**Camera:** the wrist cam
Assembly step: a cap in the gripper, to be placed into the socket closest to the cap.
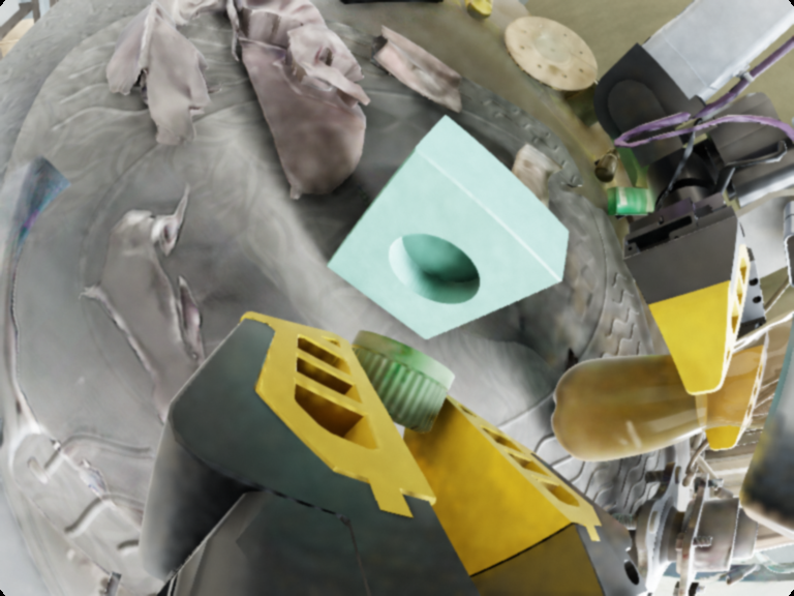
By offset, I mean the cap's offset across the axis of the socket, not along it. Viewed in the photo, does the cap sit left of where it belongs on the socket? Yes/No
No
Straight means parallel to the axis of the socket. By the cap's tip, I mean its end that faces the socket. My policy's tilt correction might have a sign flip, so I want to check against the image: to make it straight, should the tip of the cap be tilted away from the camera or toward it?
The tip should be tilted away from the camera.
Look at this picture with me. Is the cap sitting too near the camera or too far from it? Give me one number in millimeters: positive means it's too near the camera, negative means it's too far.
-1 mm
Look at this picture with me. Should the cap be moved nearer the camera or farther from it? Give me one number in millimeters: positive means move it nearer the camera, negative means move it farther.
+1 mm
